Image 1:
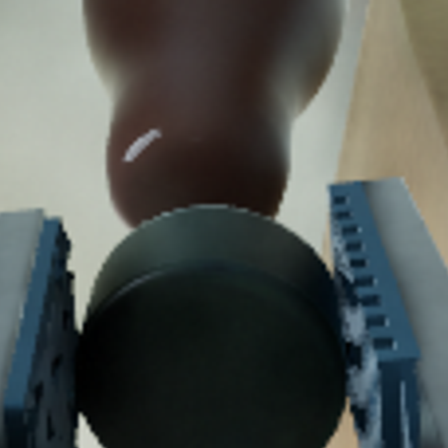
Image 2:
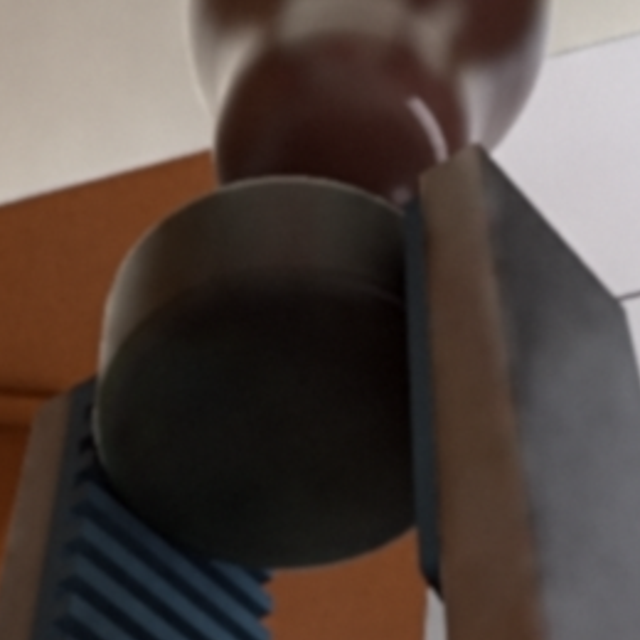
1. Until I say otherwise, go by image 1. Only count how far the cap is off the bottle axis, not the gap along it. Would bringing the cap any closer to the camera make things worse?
Yes
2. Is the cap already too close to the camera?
Yes
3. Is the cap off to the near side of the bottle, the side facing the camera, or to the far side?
near
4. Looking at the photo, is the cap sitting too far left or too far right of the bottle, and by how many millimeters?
Too far right, 4.1 mm
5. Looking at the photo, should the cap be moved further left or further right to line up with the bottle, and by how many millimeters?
Further left, 4.1 mm
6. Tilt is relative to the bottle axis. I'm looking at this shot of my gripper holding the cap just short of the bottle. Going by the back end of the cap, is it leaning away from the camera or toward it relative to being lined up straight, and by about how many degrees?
Toward the camera, 11.4°
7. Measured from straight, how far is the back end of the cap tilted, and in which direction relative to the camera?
11.4°, toward the camera
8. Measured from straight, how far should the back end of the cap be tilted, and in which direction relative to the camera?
11.4°, away from the camera
